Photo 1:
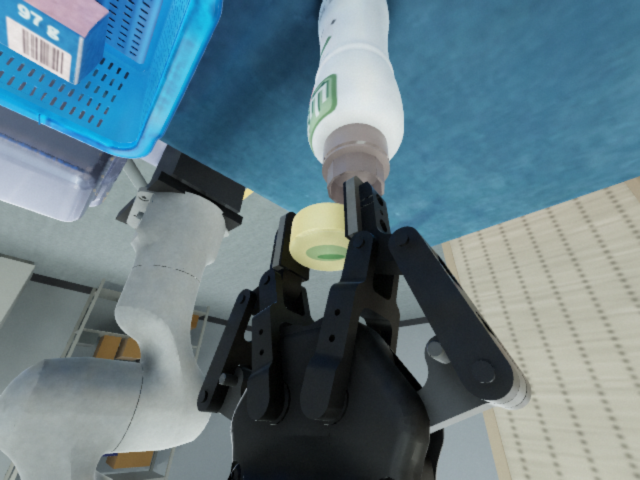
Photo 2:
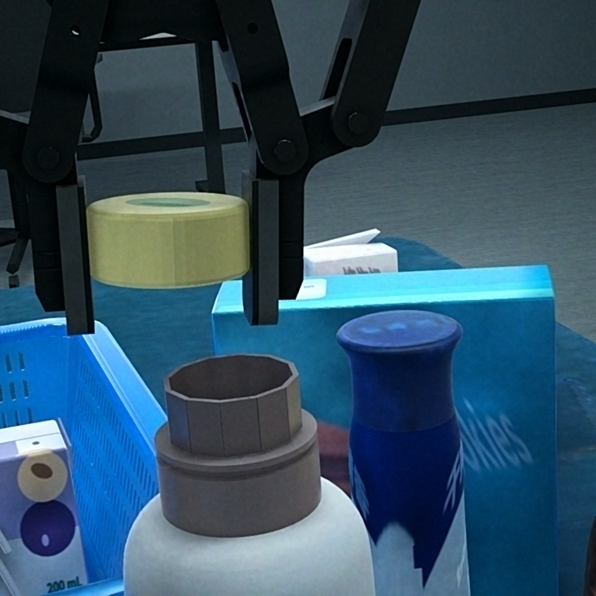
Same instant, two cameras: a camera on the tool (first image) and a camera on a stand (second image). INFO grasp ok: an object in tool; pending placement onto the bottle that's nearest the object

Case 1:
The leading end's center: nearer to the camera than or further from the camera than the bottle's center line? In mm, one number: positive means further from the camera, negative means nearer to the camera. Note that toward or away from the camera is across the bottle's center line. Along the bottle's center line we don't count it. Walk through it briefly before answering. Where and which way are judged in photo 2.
Photo 2: leading end at (170, 273), bottle at (230, 376)
Photo 1: leading end at (328, 226), bottle at (355, 190)
Let g be the gap along the axis, d the offset away from photo 2's camera, and s the offset to the right in photo 2
s ≈ -12.4 mm
In photo 2 it looks 27.3 mm out along the axis: 0.94 g + 0.35 d + 0.01 s = 27.3
In photo 1 it looks 18.8 mm out along the axis: 0.77 g - 0.56 d - 0.31 s = 18.8
Solving: g = 25.9 mm, d = 8.9 mm
Answer: +8.9
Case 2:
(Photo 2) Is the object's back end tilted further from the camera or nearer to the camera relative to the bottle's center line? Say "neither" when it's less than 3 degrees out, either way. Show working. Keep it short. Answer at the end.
If it were straight, the object would be seen about 75° from end-on
It's seen about 79° from end-on
Its back end leans 79 - 75 = 4° further from the camera, so its leading end points nearer to the camera
Answer: further
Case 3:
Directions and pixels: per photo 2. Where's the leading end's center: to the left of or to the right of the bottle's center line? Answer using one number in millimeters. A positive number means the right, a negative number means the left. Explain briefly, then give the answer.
Leading end at (170, 273), bottle at (230, 376)
Gap along the axis ≈ 25.9 mm
Pushed straight on, it lands at (180, 369)
Its miss has a component of 48.7 px to the left
Scale that way ≈ 3.93 px/mm
Offset = 48.7 / 3.93 = 12.4 mm
Answer: -12.4
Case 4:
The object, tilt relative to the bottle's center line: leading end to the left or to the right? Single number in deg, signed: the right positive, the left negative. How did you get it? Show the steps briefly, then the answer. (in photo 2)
Leading end at (170, 273)
10 mm back along its center line: (168, 233)
If it were straight, that would be at (166, 234)
The difference has a component of 2.5 px to the right
At about 4.02 px/mm, that's 2.5 / 4.02 = 0.6 mm
Its back end leans asin(0.6 / 10) = 3° that way, so its leading end points to the left
Answer: -3
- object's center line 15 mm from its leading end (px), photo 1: (327, 248)
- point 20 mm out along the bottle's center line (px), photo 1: (356, 218)
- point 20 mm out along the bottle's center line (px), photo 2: (223, 300)
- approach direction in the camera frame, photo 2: [0.07, 0.95, 0.29]
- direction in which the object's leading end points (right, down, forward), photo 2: [0.02, 0.98, 0.22]
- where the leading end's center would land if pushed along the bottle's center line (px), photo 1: (330, 189)
